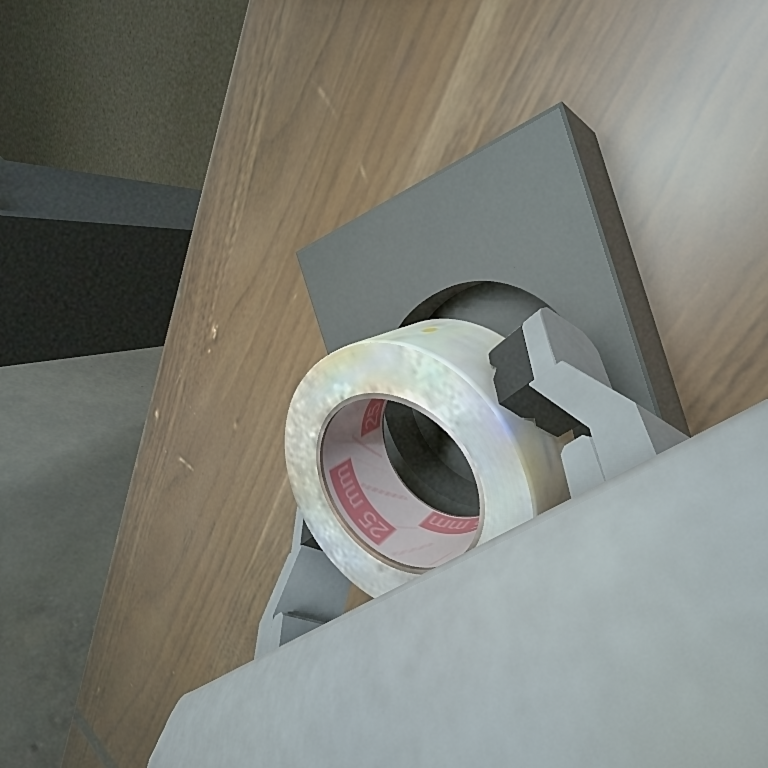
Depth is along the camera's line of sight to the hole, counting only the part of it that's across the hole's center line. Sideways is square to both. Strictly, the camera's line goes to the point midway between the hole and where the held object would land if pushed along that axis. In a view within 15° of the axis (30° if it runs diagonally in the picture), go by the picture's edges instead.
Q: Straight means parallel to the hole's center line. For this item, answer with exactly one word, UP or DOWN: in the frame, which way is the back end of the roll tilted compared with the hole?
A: DOWN
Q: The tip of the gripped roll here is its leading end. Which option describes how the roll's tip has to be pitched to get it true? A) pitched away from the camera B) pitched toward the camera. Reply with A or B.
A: A
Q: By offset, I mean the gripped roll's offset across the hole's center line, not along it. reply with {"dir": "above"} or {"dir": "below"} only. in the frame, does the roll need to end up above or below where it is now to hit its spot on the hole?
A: {"dir": "above"}
